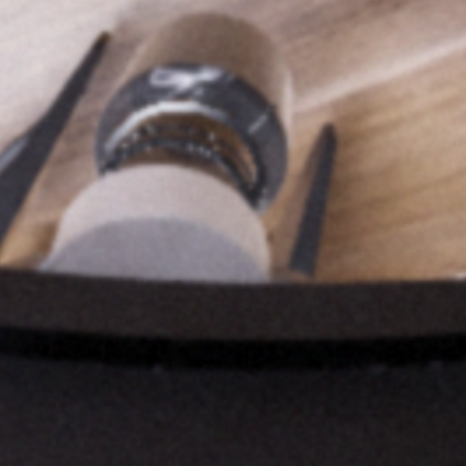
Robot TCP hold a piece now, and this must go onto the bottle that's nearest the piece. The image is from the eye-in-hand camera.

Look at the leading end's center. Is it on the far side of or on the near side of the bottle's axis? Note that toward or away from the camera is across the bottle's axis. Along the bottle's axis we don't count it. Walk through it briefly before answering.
Leading end at (161, 256), bottle at (172, 209)
Gap along the axis ≈ 30.1 mm
Pushed straight on, it lands at (183, 185)
Its miss has a component of 25.9 px to the near side
Scale that way ≈ 4.18 px/mm
Offset = 25.9 / 4.18 = 6.2 mm
Answer: Near side
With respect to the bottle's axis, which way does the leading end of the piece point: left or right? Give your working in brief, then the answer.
Leading end at (161, 256)
10 mm back along its center line: (158, 285)
If it were straight, that would be at (152, 284)
The difference has a component of 5.7 px right
At about 6.06 px/mm, that's 5.7 / 6.06 = 0.9 mm
Its back end leans asin(0.9 / 10) = 5° that way, so its leading end points left
Answer: Left
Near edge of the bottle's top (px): (193, 141)
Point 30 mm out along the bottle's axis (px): (150, 282)
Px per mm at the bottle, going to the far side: 4.1
